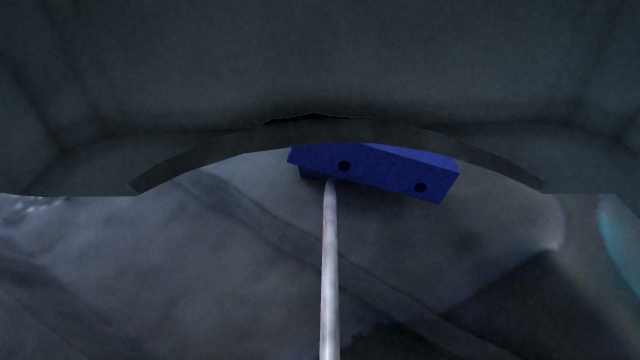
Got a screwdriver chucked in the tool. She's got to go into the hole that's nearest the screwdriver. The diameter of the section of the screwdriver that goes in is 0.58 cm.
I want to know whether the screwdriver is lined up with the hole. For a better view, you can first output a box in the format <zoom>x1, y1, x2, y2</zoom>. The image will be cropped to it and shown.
<zoom>280, 120, 380, 220</zoom>
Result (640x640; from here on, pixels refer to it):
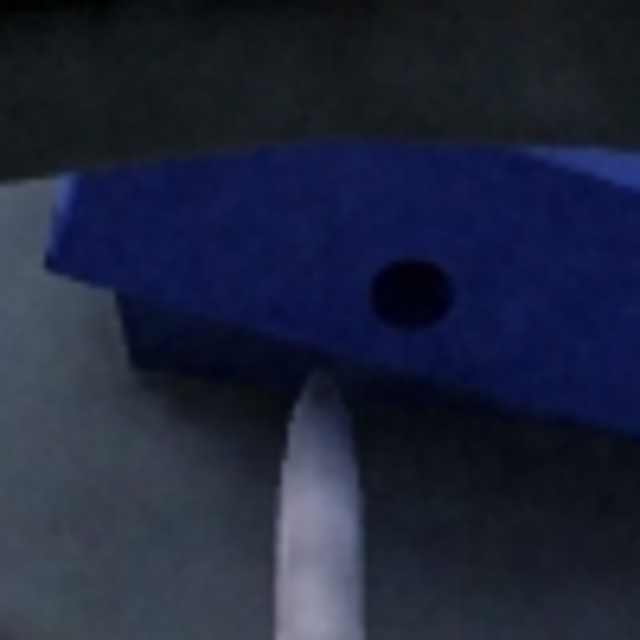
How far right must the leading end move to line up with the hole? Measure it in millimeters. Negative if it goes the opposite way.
7
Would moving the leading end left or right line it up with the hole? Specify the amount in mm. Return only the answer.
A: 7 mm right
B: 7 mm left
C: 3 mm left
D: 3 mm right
A
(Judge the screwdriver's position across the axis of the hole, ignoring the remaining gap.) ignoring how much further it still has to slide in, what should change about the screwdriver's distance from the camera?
make it closer
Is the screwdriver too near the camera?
No
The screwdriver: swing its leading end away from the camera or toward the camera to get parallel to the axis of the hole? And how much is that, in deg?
Toward, 4 degrees
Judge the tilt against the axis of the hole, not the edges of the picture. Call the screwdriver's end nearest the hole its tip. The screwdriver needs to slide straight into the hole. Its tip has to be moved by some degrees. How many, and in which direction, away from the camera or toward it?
4 degrees, toward the camera.
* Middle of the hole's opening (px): (411, 294)
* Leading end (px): (320, 376)
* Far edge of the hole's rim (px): (411, 329)
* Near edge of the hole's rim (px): (411, 259)
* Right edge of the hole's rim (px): (454, 294)
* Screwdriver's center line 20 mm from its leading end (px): (321, 528)
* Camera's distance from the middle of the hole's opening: 18.6 cm
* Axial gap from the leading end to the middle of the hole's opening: 7 mm
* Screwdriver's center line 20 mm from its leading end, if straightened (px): (319, 542)
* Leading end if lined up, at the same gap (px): (414, 349)
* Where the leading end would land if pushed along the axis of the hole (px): (320, 321)
